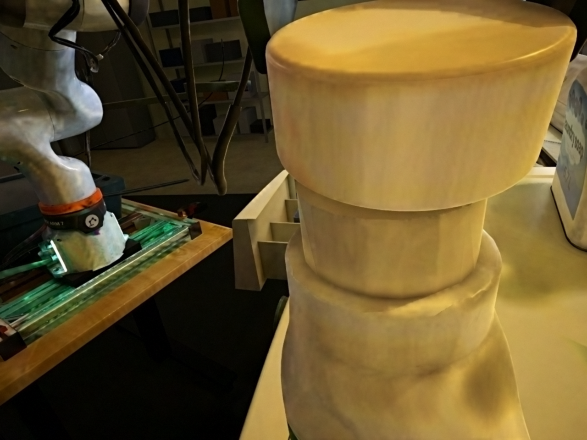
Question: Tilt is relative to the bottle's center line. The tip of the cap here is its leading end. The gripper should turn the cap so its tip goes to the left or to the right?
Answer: So the tip goes to the right.
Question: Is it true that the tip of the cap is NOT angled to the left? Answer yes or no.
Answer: no
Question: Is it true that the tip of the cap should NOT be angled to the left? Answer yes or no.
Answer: yes
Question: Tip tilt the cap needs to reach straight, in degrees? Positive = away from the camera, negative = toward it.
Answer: -11°
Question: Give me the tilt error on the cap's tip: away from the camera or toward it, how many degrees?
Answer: Away from the camera, 11°
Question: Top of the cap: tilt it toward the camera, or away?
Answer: Away
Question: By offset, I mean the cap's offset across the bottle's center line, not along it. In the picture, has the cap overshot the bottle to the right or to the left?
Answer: It has overshot to the right.
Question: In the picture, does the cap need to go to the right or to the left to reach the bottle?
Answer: It needs to go to the left.
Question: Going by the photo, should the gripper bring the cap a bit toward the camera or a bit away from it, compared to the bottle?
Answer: A bit away from the camera, 11 mm.
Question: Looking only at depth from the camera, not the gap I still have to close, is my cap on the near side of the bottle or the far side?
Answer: It's on the near side.
